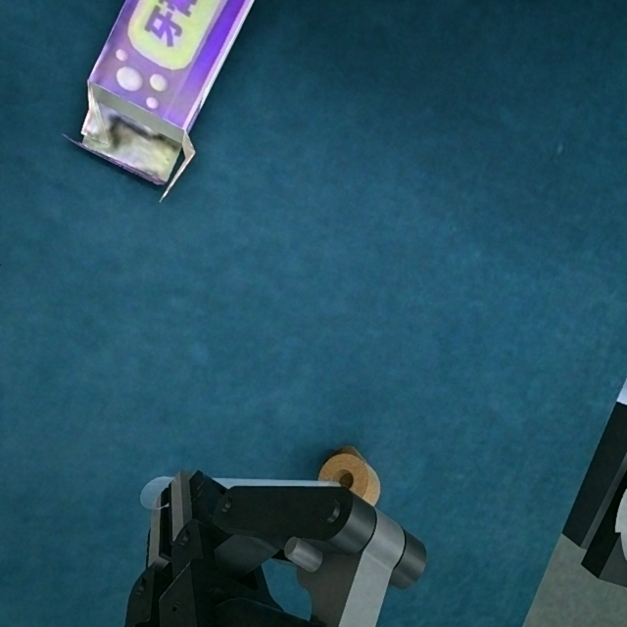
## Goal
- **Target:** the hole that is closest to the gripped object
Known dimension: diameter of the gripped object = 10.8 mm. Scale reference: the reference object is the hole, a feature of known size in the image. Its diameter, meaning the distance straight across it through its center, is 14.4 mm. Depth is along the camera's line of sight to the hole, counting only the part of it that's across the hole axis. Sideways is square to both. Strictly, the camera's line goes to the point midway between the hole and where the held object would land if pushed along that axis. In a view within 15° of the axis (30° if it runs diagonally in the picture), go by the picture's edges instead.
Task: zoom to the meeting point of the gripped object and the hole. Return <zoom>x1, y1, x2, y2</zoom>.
<zoom>290, 450, 390, 550</zoom>
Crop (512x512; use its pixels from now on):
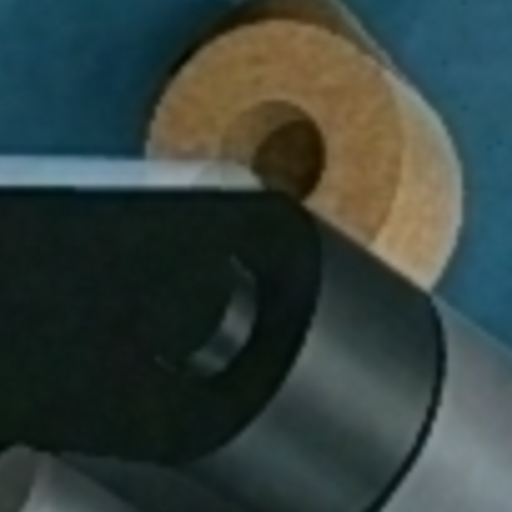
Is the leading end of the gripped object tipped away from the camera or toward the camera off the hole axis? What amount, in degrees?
Can't tell exactly from this view: somewhere between 12° toward and 24° away. I'd look again from closer, or from another side.
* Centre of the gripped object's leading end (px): (225, 206)
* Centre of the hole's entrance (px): (271, 157)
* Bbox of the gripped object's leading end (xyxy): [185, 161, 266, 252]
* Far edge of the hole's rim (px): (226, 129)
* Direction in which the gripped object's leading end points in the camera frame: [0.38, 0.29, 0.88]
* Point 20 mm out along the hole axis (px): (218, 122)
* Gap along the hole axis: 0.37 cm
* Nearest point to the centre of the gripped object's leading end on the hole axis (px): (262, 151)
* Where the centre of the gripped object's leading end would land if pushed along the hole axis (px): (235, 212)
